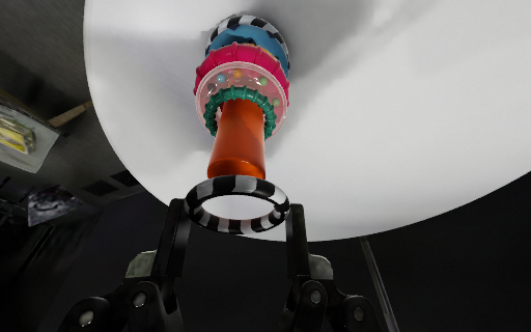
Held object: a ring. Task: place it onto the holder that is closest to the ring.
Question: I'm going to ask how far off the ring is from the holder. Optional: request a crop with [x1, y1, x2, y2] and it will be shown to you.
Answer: [190, 120, 340, 270]
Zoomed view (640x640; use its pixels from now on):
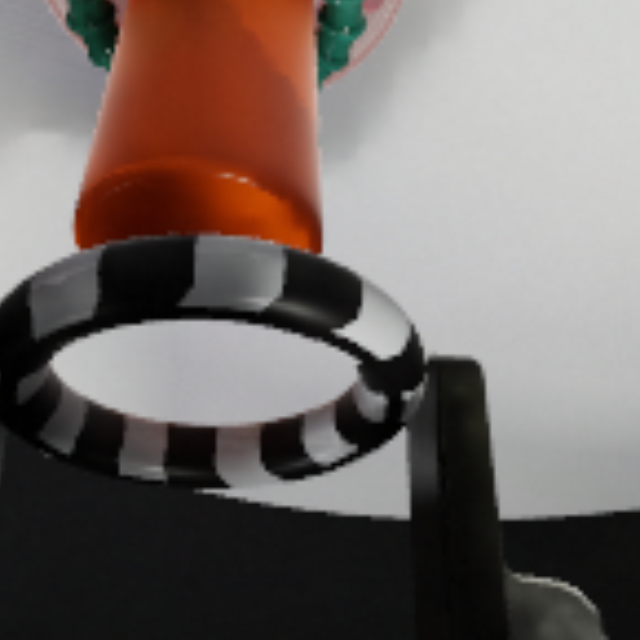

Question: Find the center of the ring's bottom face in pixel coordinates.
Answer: [211, 349]

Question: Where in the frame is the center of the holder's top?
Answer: [198, 254]

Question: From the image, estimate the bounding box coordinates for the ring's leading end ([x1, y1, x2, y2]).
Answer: [2, 224, 412, 434]

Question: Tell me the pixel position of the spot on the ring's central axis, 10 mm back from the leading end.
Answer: [206, 414]

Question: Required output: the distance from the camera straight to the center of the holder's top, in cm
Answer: 13.6 cm

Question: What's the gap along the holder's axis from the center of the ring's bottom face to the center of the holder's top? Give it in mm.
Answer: 19.5 mm

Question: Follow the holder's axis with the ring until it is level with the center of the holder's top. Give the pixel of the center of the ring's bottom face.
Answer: [220, 239]

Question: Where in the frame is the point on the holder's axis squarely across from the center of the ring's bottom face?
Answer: [187, 363]

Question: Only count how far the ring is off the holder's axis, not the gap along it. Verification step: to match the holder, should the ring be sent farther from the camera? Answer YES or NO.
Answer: YES

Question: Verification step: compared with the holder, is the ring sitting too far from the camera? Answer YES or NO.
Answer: NO

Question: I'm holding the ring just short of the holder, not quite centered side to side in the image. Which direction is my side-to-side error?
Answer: Rightward.

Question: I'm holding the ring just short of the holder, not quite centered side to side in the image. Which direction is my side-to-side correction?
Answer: Leftward.
